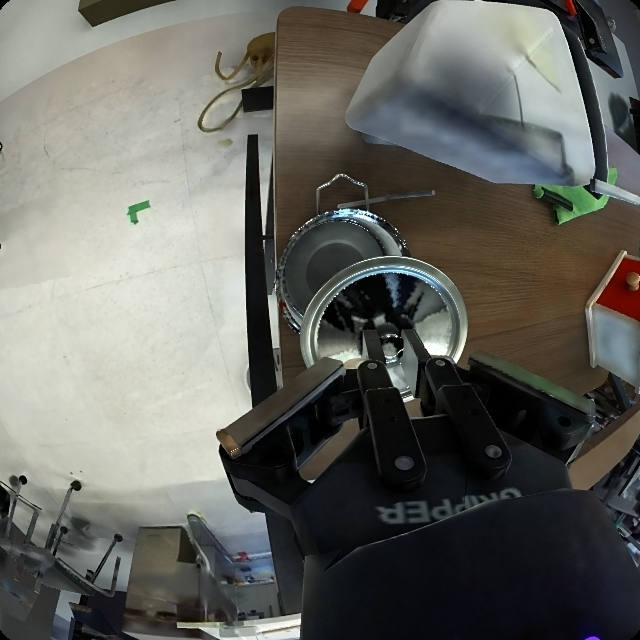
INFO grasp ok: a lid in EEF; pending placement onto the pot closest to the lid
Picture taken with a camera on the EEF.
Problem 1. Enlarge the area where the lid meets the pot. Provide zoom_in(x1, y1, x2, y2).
zoom_in(200, 120, 570, 490)
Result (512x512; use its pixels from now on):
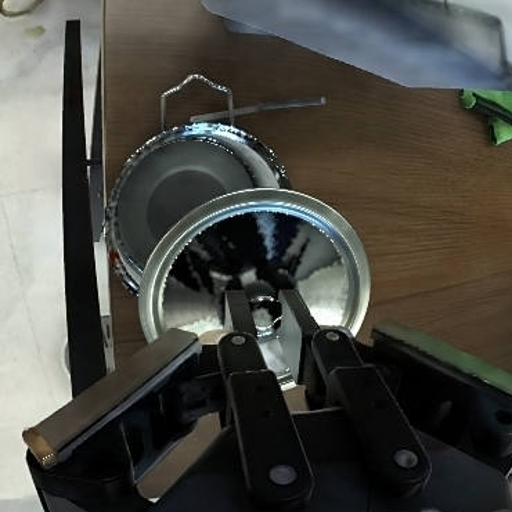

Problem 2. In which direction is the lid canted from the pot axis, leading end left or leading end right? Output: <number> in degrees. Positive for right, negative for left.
13

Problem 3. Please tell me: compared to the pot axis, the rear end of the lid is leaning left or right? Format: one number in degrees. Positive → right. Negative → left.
-13

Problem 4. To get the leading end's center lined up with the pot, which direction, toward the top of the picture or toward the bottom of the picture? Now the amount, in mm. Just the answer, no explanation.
Up, 23 mm

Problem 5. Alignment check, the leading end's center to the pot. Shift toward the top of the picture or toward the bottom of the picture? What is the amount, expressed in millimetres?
Up, 23 mm

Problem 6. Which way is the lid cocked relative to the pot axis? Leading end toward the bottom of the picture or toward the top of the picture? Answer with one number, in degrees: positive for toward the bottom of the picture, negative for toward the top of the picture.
-6

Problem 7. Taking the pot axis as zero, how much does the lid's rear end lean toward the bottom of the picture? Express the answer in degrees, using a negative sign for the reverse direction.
6

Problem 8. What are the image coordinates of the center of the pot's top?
(206,225)

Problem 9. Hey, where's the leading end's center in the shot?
(258,302)

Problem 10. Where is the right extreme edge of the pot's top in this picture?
(295,222)

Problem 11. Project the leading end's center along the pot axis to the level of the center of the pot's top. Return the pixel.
(222,268)

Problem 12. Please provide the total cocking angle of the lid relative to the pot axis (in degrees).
15°
